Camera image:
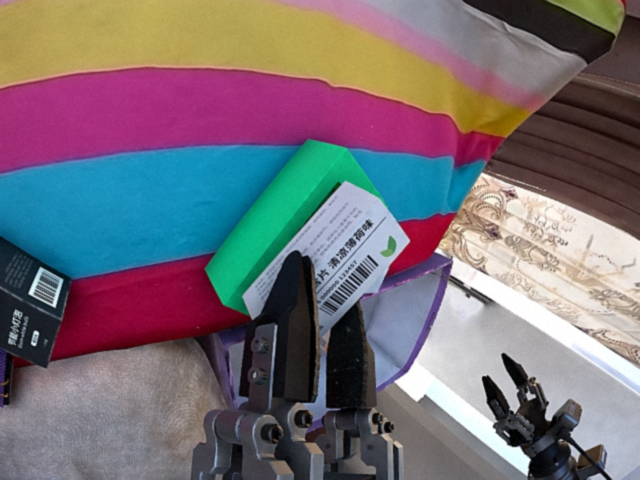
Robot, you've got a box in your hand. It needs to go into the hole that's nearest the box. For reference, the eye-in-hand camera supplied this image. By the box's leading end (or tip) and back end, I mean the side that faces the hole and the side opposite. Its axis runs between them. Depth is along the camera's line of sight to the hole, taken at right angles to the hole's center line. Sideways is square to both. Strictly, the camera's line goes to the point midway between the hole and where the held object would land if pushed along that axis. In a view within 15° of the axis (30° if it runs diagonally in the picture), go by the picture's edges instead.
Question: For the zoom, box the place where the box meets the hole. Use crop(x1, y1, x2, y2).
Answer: crop(170, 130, 420, 380)
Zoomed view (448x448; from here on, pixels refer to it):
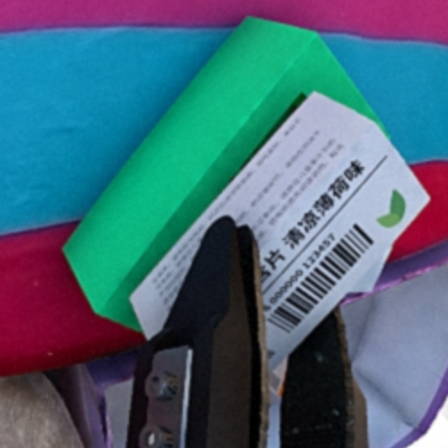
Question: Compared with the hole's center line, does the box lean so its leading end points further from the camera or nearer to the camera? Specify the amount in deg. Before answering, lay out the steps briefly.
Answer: If it were straight, the box would be seen about 45° from end-on
It's seen about 40° from end-on
Its back end leans 45 - 40 = 5° nearer to the camera, so its leading end points further from the camera
So: 5 degrees further
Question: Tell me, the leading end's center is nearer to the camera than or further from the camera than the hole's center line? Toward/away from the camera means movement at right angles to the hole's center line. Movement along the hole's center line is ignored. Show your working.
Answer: Leading end at x=256, y=226, hole at x=257, y=214
Gap along the axis ≈ 14.6 mm
Pushed straight in, it lands at x=229, y=204
Its miss has a component of 27.9 px nearer to the camera
Scale that way ≈ 2.42 px/mm
Offset = 27.9 / 2.42 = 11.5 mm
So: nearer
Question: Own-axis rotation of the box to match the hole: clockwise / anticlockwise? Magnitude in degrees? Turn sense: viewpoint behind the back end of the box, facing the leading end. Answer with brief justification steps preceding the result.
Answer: Across its leading end, its midline runs from x=171, y=320 to x=344, y=127
Matched to the hole, that would run from x=172, y=320 to x=344, y=127
So it's rolled about 1° clockwise
So: 1 degree anticlockwise
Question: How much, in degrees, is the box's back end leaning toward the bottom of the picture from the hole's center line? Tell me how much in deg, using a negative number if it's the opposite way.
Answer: 5
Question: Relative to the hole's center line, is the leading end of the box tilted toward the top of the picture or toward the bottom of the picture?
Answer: up
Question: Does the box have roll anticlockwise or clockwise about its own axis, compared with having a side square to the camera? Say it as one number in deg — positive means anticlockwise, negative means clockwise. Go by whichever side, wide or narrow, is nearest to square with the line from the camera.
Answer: 7
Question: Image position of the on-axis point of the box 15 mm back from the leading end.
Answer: x=282, y=253
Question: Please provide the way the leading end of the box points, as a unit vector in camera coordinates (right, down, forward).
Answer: [-0.45, -0.43, 0.78]
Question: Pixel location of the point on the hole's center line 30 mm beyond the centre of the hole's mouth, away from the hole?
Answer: x=317, y=261
